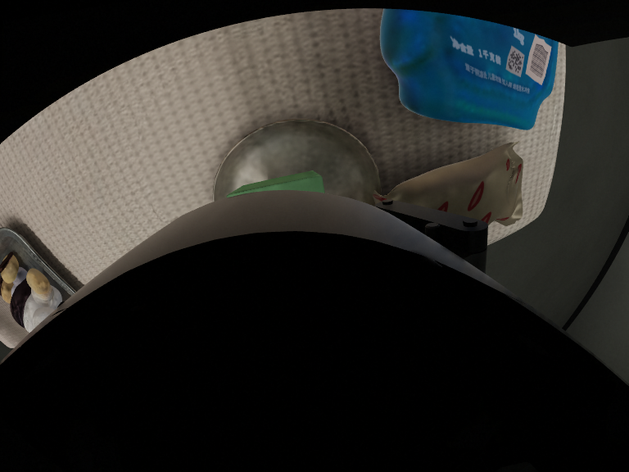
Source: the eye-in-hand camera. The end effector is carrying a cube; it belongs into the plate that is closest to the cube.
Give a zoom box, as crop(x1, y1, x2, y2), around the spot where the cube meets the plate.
crop(120, 0, 500, 380)
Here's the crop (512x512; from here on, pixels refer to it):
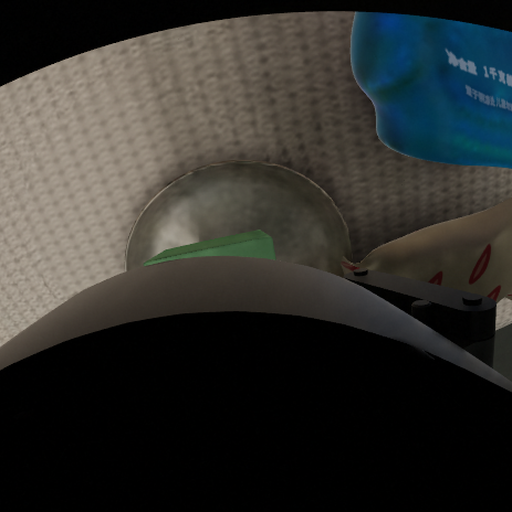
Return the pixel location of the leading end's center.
(221, 285)
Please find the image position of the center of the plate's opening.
(240, 275)
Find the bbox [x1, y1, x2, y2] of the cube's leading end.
[163, 229, 277, 339]
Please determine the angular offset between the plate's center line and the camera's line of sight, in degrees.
31.2 deg
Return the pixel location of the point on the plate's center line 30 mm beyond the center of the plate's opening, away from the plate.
(245, 304)
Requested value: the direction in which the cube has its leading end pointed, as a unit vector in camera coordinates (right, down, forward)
[-0.10, -0.30, 0.95]
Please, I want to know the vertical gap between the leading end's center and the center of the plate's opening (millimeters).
28 mm
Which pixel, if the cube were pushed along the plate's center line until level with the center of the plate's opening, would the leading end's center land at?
(219, 259)
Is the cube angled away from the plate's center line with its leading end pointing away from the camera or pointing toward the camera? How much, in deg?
Away, 20.2 deg
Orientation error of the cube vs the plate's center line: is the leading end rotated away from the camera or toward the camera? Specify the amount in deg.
Away, 20.2 deg
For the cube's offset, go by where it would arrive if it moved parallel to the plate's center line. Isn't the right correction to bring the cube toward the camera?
No
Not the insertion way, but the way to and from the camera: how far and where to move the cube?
12 mm farther from the camera
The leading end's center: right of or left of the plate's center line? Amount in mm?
Left, 11 mm
